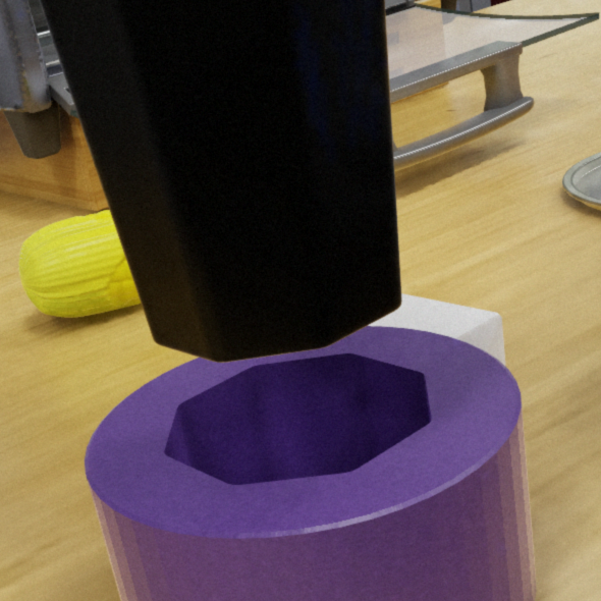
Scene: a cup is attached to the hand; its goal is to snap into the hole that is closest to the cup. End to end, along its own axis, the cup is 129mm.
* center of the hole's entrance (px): [297, 412]
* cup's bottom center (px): [279, 309]
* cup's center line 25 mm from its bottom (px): [256, 192]
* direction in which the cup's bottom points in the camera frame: [0.19, 0.90, 0.40]
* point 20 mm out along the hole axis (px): [283, 334]
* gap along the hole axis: 31.8 mm
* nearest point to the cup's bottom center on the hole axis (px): [274, 285]
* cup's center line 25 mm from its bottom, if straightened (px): [258, 192]
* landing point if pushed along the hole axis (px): [303, 443]
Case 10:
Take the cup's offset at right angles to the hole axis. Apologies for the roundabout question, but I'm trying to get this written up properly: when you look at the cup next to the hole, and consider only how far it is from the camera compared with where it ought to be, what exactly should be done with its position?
Move it farther from the camera
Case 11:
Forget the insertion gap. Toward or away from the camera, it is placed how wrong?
Too much toward the camera
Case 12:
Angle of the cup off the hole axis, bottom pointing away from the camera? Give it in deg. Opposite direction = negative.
-1
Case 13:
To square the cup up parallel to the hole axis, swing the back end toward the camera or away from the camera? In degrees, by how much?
toward, 1 degree
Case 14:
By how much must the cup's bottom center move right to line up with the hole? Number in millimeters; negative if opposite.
-0.1
